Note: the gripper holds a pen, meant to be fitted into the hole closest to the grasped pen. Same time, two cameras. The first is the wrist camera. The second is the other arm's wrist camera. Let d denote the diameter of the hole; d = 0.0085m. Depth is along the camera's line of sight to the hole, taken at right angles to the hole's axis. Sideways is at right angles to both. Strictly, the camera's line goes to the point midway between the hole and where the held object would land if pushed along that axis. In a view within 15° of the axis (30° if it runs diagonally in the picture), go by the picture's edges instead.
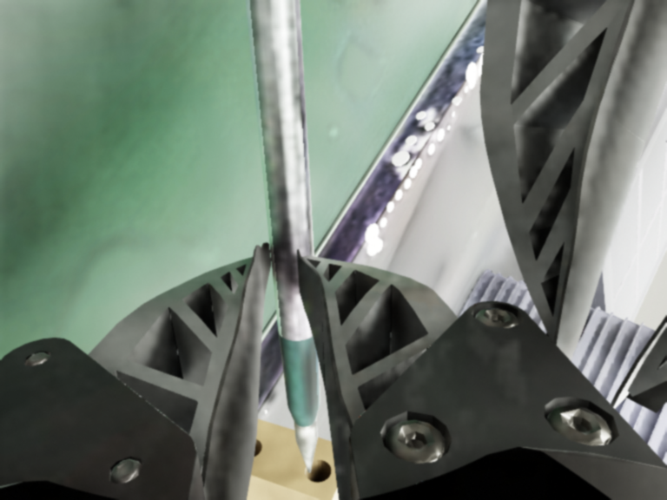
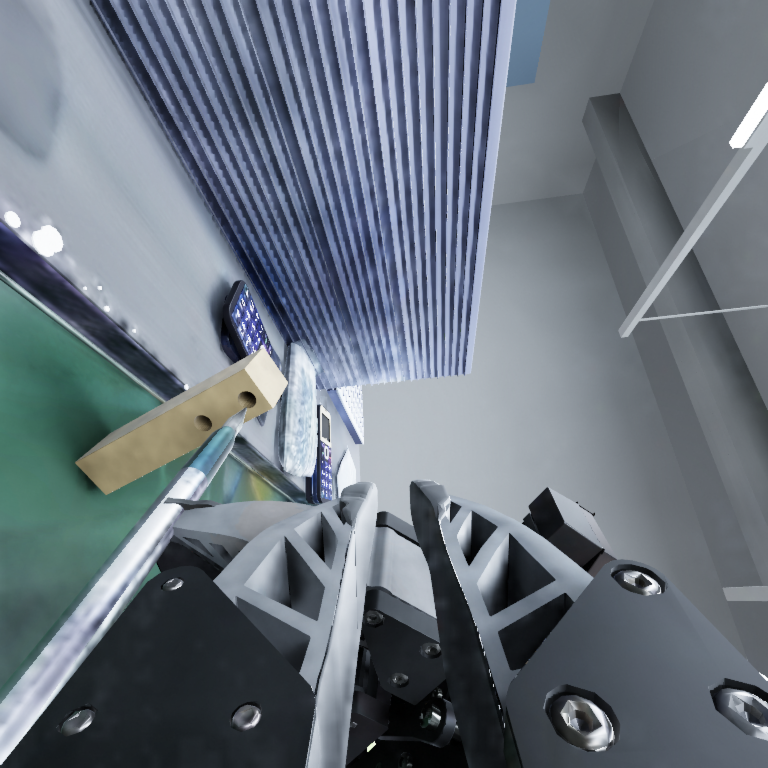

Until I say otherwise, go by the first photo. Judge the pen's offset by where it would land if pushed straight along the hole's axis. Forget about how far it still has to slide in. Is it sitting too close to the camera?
Yes
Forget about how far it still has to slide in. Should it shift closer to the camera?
No
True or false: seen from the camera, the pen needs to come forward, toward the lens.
False
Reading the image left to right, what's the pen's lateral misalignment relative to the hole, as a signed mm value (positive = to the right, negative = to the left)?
-2.8 mm
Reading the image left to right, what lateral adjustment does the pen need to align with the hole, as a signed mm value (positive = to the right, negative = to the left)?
+2.8 mm
